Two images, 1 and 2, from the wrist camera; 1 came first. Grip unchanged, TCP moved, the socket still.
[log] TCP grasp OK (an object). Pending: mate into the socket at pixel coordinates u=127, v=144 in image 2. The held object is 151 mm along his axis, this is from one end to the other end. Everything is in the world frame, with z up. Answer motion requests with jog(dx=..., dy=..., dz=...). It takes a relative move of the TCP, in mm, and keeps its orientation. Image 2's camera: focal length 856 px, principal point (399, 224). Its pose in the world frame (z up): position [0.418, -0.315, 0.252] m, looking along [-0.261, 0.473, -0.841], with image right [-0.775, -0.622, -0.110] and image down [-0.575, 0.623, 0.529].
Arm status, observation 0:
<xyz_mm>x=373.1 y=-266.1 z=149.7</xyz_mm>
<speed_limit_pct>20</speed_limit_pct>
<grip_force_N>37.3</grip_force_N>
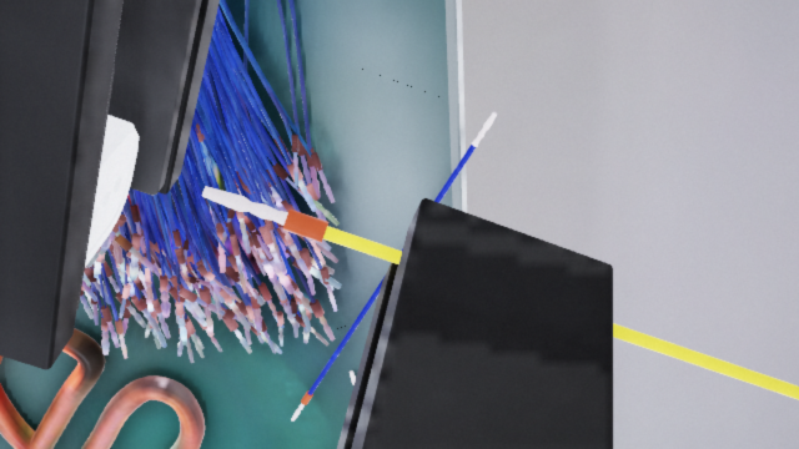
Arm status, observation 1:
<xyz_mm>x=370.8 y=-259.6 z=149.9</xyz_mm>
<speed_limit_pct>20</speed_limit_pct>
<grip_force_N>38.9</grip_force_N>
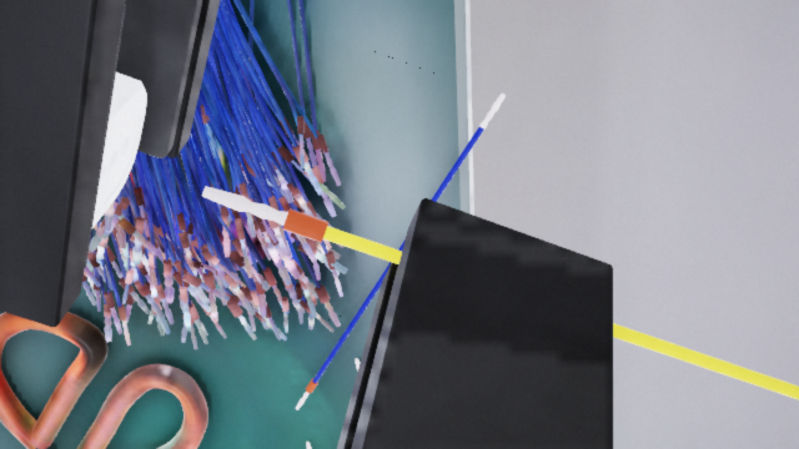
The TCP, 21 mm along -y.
jog(dx=0.0, dy=-21.0, dz=0.0)

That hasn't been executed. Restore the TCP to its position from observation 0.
jog(dx=2.3, dy=-6.5, dz=-0.2)

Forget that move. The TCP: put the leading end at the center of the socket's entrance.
jog(dx=12.0, dy=3.8, dz=-4.0)
